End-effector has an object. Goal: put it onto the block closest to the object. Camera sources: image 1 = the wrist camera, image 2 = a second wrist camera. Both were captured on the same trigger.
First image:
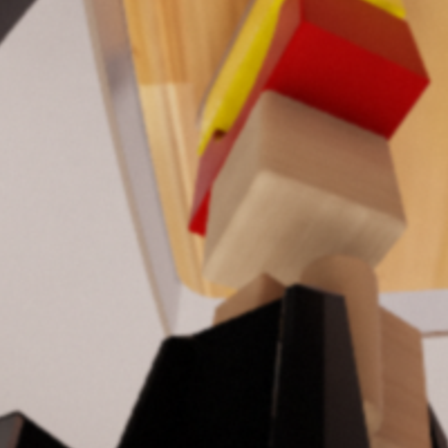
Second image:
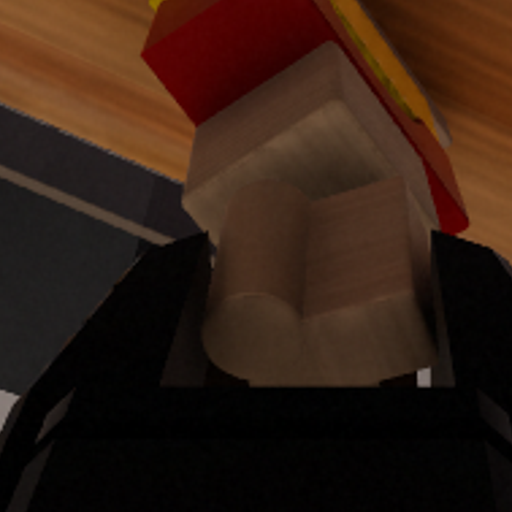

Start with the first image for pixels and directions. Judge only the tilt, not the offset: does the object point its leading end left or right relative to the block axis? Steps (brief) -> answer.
Leading end at (319, 319)
10 mm back along its center line: (317, 367)
If it were straight, that would be at (322, 368)
The difference has a component of 5.3 px left
At about 6.45 px/mm, that's 5.3 / 6.45 = 0.8 mm
Its tail end leans asin(0.8 / 10) = 5° that way, so its leading end points right
Answer: Right
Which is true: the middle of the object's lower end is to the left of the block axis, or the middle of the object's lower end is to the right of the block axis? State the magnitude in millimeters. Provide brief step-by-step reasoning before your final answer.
Leading end at (319, 319), block at (301, 257)
Gap along the axis ≈ 14.7 mm
Pushed straight on, it lands at (315, 256)
Its miss has a component of 14.5 px right
Scale that way ≈ 5.5 px/mm
Offset = 14.5 / 5.5 = 2.6 mm
Answer: 2.6 mm right
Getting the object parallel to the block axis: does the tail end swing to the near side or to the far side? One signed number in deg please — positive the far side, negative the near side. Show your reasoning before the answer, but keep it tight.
If it were straight, the object would be seen about 51° from end-on
It's seen about 50° from end-on
Its tail end leans 51 - 50 = 1° to the near side, so its leading end points to the far side
Answer: 1
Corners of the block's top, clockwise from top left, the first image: (260, 172), (411, 229), (334, 323), (198, 281)
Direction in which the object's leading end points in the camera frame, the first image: [0.02, -0.58, 0.81]
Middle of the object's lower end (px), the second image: (324, 262)
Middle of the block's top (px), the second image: (312, 224)
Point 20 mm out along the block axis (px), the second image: (315, 298)
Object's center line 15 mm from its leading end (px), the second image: (321, 331)
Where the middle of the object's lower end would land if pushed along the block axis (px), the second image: (321, 210)
